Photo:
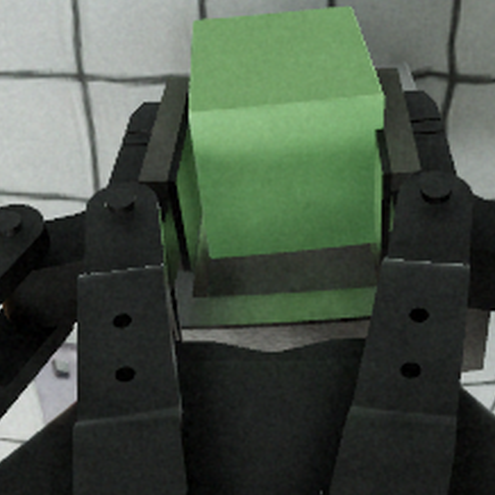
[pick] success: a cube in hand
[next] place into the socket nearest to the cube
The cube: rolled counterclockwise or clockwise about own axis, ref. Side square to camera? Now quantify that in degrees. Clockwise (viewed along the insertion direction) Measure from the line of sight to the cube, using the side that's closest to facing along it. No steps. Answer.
2° counterclockwise
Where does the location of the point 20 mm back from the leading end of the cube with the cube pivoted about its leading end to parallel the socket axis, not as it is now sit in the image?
(282, 115)
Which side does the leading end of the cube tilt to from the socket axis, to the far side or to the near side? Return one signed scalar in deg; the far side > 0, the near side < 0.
4
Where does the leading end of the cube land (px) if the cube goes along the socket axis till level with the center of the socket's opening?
(290, 218)
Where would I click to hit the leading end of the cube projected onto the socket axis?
(285, 207)
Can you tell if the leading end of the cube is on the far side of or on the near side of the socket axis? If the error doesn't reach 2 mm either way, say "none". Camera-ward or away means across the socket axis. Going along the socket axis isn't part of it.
Far side
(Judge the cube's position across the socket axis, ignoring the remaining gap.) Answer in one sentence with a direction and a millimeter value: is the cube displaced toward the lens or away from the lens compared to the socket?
It is displaced 4 mm away from the lens.
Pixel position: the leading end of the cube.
(288, 194)
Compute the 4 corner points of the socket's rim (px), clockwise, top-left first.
(206, 184), (366, 173), (387, 285), (191, 297)
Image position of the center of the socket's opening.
(287, 231)
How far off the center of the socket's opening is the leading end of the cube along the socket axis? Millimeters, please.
7 mm
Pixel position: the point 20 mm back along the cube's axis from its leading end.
(283, 119)
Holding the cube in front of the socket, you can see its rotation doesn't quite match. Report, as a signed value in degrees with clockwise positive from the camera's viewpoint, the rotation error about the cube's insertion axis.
-3 degrees
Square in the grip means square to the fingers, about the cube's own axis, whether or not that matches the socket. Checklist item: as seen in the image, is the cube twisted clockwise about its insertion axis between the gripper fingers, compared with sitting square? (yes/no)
No
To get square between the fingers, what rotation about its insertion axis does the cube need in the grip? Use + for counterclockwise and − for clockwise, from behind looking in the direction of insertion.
-6°
